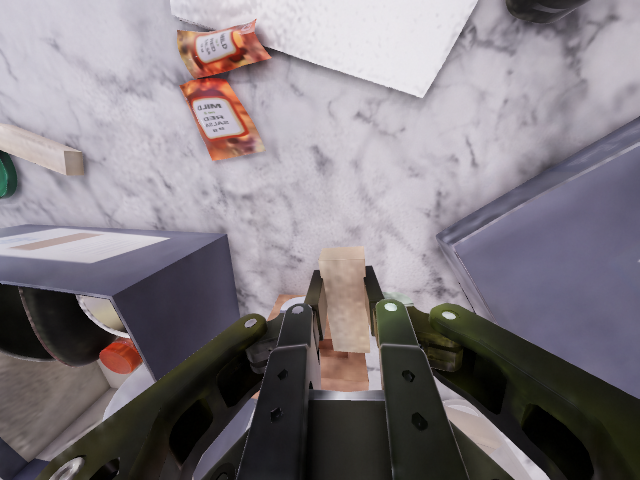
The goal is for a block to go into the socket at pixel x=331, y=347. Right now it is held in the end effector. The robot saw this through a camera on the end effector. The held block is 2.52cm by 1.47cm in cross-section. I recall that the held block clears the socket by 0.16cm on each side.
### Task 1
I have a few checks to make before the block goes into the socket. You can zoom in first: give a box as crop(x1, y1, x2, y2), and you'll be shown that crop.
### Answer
crop(210, 140, 500, 430)
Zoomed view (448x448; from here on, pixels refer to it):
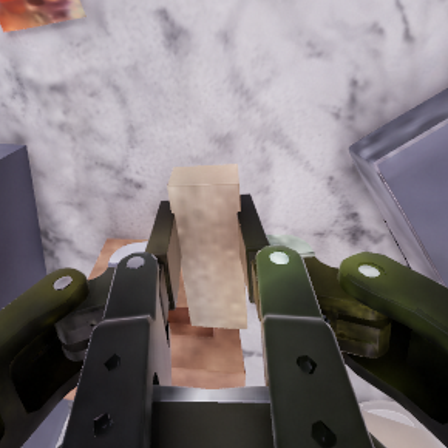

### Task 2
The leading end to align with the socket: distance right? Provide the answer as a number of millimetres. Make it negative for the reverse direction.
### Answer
-15.7

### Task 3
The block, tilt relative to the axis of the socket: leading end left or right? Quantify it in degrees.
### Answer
Right, 6°

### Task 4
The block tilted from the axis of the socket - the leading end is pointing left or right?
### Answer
Right

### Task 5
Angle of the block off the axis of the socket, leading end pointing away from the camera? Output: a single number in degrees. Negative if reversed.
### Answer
+5

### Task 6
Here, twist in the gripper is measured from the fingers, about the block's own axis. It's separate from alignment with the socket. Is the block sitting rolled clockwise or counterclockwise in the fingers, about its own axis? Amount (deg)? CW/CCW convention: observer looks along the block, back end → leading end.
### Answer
Clockwise, 5°

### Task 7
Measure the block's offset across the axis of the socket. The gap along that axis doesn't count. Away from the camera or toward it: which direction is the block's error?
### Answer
Toward the camera.

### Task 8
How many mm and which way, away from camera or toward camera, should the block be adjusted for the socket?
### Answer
14.4 mm away from the camera.

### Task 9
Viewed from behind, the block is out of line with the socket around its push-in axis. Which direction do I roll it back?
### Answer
Counterclockwise

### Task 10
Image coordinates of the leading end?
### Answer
(219, 313)

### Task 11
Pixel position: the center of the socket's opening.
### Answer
(188, 320)

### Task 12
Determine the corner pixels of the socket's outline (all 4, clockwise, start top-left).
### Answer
(164, 306), (213, 308), (215, 337), (160, 333)

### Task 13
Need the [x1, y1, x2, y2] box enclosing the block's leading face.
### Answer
[191, 298, 247, 330]

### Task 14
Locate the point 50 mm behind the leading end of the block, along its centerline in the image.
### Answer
(209, 229)

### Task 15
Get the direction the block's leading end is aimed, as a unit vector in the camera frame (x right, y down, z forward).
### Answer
[0.15, 0.90, 0.41]

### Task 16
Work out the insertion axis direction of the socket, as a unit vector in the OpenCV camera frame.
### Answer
[0.03, 0.94, 0.34]

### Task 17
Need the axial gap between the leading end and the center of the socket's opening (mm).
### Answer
22.7 mm

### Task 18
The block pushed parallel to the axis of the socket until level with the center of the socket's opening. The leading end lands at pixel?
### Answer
(218, 348)
